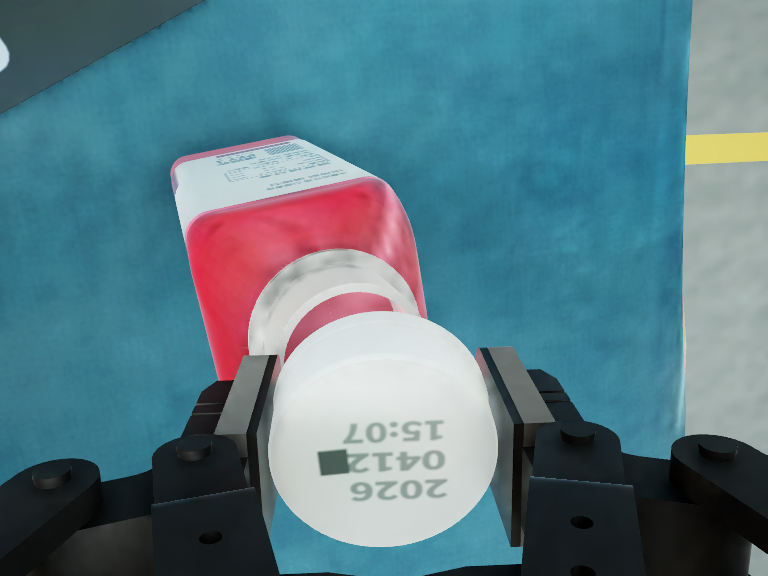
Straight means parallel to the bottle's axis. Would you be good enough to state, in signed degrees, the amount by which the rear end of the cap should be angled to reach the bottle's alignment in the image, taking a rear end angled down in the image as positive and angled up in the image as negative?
-8°
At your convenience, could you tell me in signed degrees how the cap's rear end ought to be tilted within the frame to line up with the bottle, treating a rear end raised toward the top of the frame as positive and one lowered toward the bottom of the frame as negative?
+8°
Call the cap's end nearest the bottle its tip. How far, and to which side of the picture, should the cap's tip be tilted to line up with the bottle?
14° to the left
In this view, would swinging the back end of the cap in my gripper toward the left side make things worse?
Yes
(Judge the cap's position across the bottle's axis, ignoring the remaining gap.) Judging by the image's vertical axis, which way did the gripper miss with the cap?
Down
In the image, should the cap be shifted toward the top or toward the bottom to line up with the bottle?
Toward the top
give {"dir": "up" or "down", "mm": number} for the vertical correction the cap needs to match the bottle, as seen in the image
{"dir": "up", "mm": 2.3}
